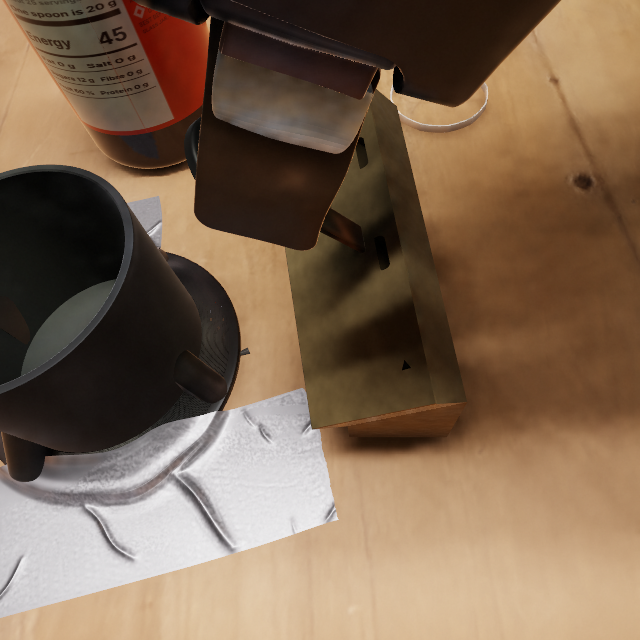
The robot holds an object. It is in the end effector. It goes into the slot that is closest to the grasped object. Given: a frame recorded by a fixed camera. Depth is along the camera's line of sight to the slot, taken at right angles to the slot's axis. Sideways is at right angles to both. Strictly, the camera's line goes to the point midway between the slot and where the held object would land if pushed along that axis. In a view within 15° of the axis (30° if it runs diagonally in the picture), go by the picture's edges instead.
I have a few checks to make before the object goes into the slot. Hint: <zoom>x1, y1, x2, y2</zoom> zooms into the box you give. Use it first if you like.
<zoom>290, 190, 420, 320</zoom>
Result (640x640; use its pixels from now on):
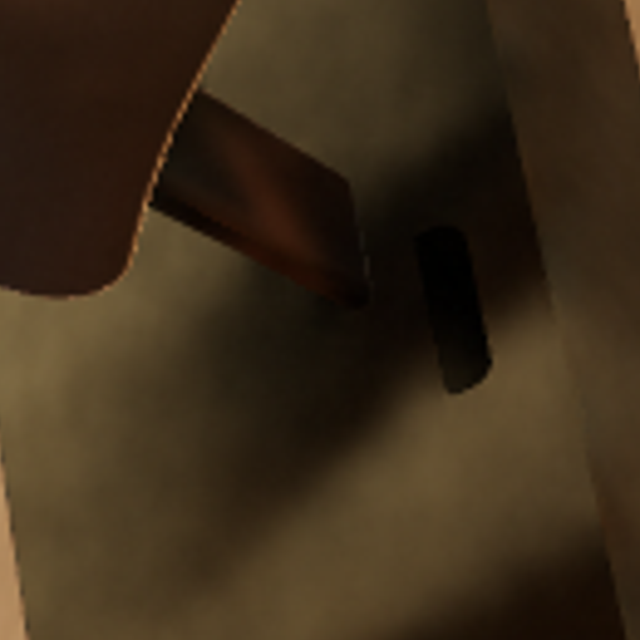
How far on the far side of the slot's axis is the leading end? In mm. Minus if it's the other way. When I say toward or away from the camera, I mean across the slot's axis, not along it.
1.9
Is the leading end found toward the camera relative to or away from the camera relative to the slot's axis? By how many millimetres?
away, 1.9 mm
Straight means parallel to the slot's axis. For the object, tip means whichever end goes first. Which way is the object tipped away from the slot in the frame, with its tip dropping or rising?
dropping
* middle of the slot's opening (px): x=453, y=306
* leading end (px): x=356, y=244
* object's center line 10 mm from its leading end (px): x=254, y=186
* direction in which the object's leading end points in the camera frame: [0.60, 0.17, 0.78]
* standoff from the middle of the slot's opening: 7.8 mm
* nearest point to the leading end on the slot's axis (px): x=374, y=275
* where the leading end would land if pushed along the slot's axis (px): x=435, y=276
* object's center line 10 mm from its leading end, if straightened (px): x=244, y=199
